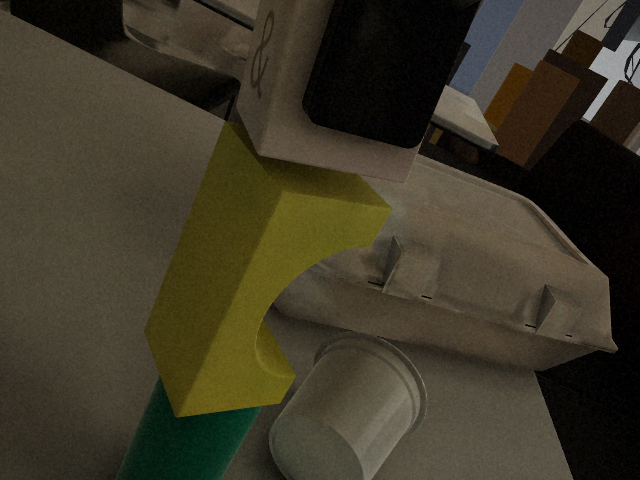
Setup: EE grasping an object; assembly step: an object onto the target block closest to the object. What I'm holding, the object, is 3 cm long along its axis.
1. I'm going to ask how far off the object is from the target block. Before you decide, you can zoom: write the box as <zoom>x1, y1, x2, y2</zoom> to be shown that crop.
<zoom>150, 0, 490, 340</zoom>
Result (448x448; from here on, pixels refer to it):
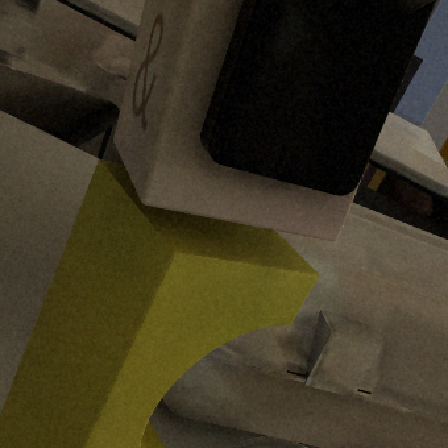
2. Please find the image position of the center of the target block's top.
(209, 216)
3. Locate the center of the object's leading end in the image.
(217, 190)
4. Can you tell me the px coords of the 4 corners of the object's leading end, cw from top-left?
(111, 142), (273, 178), (338, 244), (140, 205)
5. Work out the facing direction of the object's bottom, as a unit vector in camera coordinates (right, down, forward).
[-0.28, 0.87, 0.41]
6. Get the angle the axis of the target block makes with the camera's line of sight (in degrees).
72 degrees
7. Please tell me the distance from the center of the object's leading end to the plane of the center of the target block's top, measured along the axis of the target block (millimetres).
4.4 mm
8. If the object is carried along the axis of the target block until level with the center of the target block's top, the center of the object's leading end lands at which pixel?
(206, 214)
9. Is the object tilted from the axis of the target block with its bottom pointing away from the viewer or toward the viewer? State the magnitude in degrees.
toward, 1 degree
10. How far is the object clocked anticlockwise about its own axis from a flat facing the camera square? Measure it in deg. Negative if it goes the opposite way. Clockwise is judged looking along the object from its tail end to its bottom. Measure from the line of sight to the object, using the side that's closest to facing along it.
20
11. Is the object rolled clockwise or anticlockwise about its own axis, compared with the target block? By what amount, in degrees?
clockwise, 17 degrees
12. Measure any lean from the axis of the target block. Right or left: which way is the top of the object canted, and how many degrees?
Left, 9 degrees
